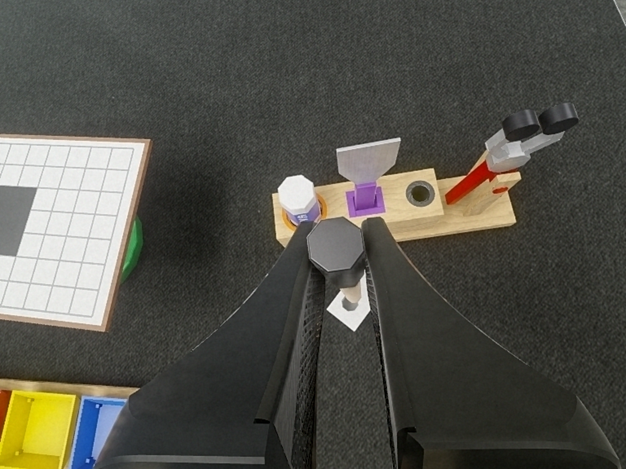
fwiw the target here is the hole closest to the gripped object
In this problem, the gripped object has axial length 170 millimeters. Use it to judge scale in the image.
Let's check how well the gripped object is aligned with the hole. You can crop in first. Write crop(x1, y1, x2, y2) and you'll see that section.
crop(300, 240, 400, 340)
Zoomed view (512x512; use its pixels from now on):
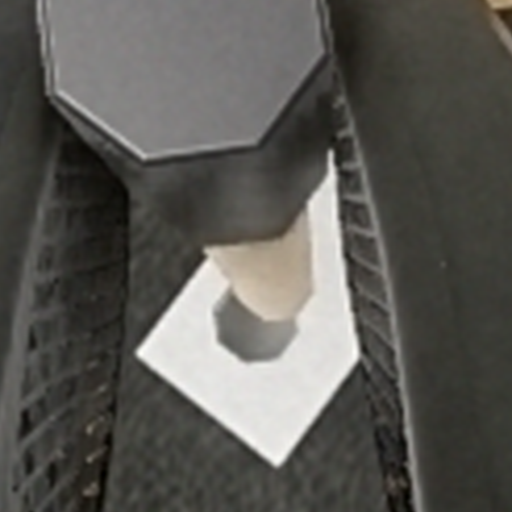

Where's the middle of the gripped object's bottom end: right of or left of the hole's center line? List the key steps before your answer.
Leading end at (276, 282), hole at (255, 320)
Gap along the axis ≈ 27.0 mm
Pushed straight in, it lands at (277, 296)
Its miss has a component of 22.4 px right
Scale that way ≈ 6.6 px/mm
Offset = 22.4 / 6.6 = 3.4 mm
=> Right

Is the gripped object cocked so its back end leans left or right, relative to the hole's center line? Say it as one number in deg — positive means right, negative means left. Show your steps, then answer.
Leading end at (276, 282)
50 mm back along its center line: (265, 250)
If it were straight, that would be at (275, 248)
The difference has a component of 10.3 px left
At about 9.09 px/mm, that's 10.3 / 9.09 = 1.1 mm
Its back end leans asin(1.1 / 50) = 1° that way, so its leading end points right
=> -1

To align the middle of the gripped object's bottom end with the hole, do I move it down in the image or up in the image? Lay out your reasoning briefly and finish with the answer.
Leading end at (276, 282), hole at (255, 320)
Gap along the axis ≈ 27.0 mm
Pushed straight in, it lands at (277, 296)
Its miss has a component of 23.5 px up in the image
Scale that way ≈ 6.66 px/mm
Offset = 23.5 / 6.66 = 3.5 mm
=> Down

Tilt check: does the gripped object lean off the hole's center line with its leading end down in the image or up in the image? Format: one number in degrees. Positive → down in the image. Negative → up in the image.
0
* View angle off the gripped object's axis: 4°
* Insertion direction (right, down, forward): [0.12, 0.25, 0.96]
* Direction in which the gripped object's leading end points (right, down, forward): [0.14, 0.24, 0.96]
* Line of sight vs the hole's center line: 3°
